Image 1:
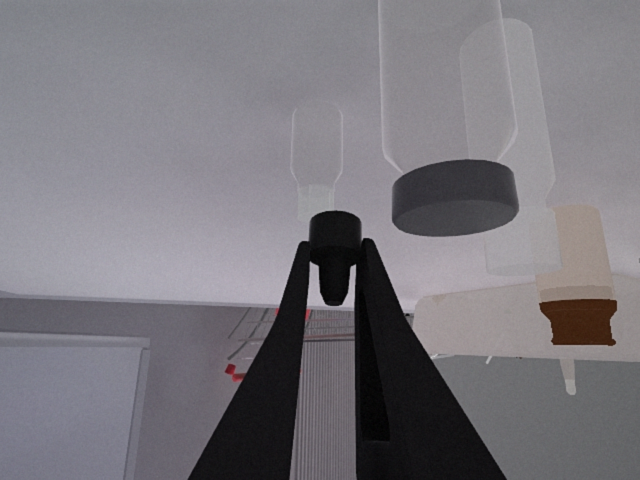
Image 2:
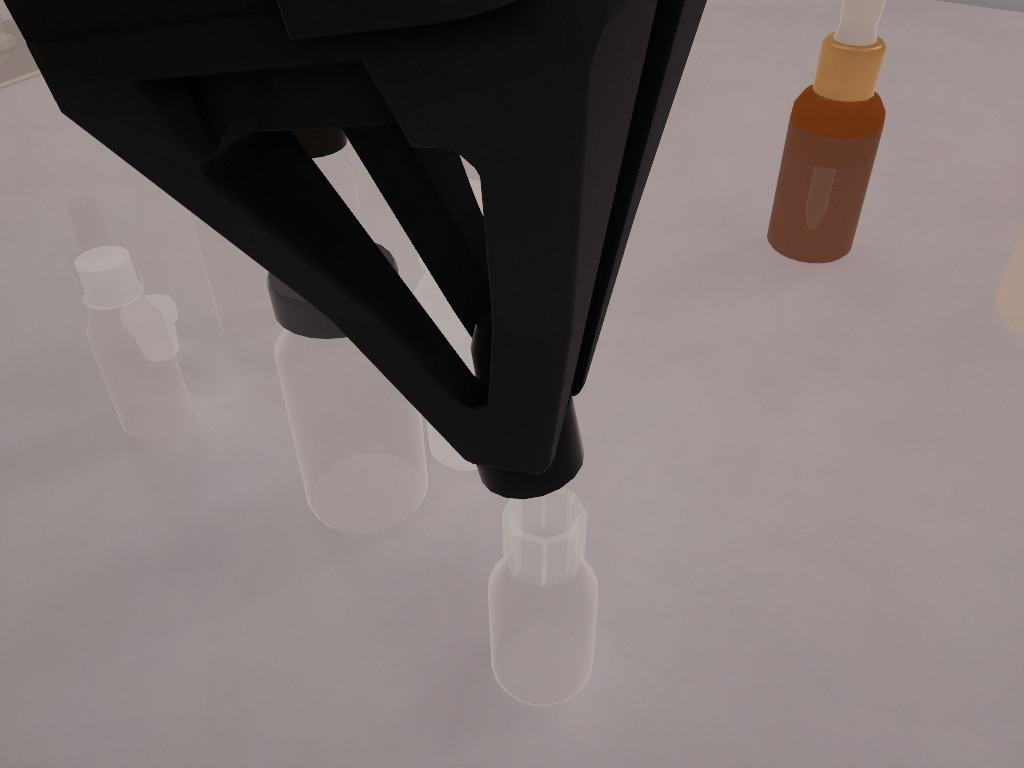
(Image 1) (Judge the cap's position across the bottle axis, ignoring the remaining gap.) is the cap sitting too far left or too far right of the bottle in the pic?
too far right
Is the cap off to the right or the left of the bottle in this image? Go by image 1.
The right
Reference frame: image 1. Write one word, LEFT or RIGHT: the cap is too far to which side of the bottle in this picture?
RIGHT
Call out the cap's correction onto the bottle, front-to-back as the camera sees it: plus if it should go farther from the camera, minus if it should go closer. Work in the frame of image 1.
+5 mm
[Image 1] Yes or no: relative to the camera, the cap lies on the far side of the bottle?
No
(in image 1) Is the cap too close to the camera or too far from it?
Too close
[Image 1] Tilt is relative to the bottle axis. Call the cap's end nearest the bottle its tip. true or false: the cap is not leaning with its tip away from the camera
false
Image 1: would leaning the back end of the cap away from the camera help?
yes
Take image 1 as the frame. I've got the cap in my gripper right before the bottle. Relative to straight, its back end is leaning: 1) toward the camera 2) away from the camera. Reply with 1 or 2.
1
